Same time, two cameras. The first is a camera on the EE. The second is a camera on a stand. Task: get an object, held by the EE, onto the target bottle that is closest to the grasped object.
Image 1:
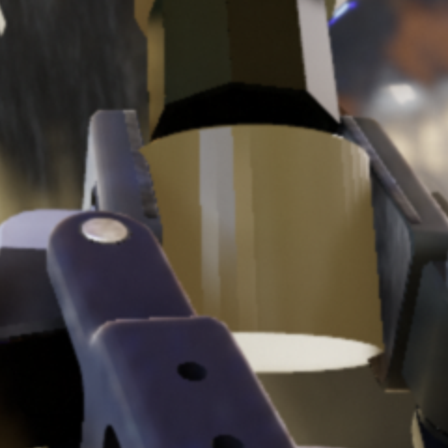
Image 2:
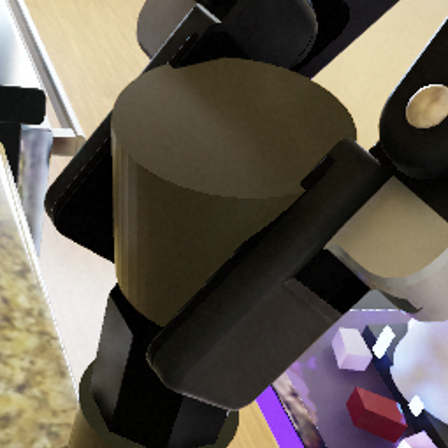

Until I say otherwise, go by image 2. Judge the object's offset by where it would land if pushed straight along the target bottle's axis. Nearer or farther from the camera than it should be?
farther
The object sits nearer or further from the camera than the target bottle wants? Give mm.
Further, 2.8 mm.
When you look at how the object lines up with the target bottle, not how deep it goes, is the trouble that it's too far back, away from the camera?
Yes
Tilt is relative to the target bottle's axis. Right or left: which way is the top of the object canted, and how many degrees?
Left, 8 degrees
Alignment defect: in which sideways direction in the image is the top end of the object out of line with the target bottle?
Left
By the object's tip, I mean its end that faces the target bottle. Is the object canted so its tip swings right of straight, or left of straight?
Right
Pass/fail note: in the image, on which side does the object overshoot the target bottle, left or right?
Right
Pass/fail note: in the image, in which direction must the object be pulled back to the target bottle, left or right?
Left
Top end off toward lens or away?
toward
